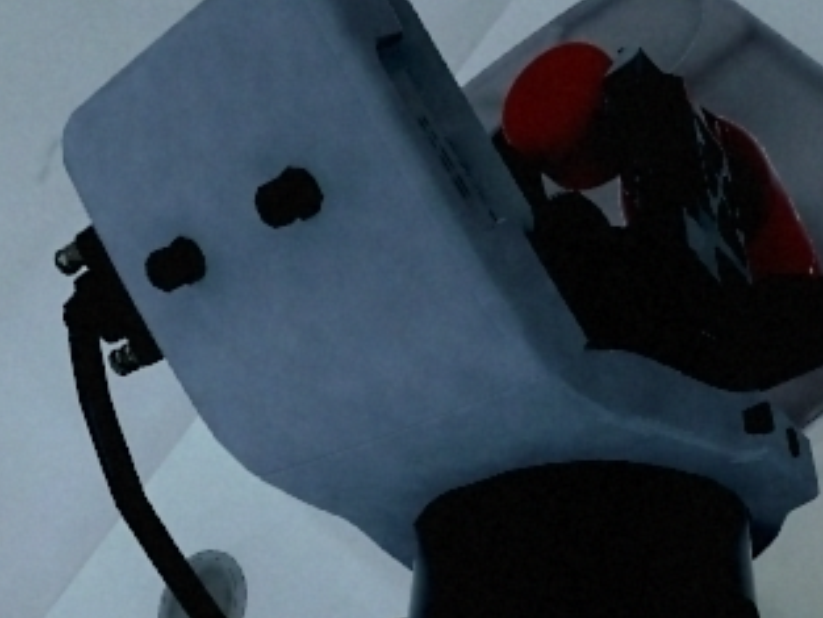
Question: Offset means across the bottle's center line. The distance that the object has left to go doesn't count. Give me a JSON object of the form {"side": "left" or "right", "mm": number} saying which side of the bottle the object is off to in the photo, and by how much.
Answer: {"side": "left", "mm": 13.1}
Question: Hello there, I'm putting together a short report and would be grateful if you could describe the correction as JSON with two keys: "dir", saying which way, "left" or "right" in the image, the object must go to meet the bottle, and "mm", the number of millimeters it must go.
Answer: {"dir": "right", "mm": 13.1}
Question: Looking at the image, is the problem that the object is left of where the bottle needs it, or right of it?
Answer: It's left of it.
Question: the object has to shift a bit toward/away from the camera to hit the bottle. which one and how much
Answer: away, 3.8 mm
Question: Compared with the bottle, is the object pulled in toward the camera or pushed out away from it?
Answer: Pulled in
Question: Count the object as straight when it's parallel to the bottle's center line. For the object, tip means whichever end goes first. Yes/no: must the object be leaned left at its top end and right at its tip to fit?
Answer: no
